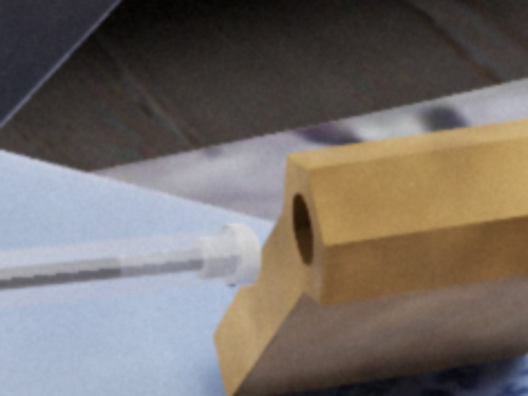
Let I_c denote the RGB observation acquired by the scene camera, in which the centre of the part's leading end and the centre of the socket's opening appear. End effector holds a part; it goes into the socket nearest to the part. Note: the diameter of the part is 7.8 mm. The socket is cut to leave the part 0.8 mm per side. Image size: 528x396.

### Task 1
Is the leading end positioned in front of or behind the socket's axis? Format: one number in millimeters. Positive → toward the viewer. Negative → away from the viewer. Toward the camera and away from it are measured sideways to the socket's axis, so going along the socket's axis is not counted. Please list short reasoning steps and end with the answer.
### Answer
Leading end at x=250, y=254, socket at x=303, y=229
Gap along the axis ≈ 8.4 mm
Pushed straight in, it lands at x=315, y=244
Its miss has a component of 10.5 px toward the viewer
Scale that way ≈ 1.92 px/mm
Offset = 10.5 / 1.92 = 5.5 mm
Final answer: 5.5
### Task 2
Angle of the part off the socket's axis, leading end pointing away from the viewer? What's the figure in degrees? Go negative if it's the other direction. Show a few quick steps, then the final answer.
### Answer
If it were straight, the part would be seen about 77° from end-on
It's seen about 67° from end-on
Its tail end leans 77 - 67 = 10° toward the viewer, so its leading end points away from the viewer
Final answer: 10
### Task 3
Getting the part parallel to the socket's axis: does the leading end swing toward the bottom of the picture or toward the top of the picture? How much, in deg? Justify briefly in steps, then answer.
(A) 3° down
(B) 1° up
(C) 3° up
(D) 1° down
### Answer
Leading end at x=250, y=254
20 mm back along its center line: x=101, y=269
If it were straight, that would be at x=94, y=277
The difference has a component of 7.3 px toward the top of the picture
At about 8.14 px/mm, that's 7.3 / 8.14 = 0.9 mm
Its tail end leans asin(0.9 / 20) = 3° that way, so its leading end points toward the bottom of the picture
Final answer: C
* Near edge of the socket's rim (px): x=312, y=227
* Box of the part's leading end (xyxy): [238, 222, 263, 285]
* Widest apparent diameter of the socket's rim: 75 px
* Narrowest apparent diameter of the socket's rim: 18 px
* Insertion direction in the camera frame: [0.97, -0.14, 0.22]
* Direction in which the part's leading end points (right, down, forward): [0.92, -0.08, 0.38]
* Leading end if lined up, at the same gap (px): x=238, y=239
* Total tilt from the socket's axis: 10°
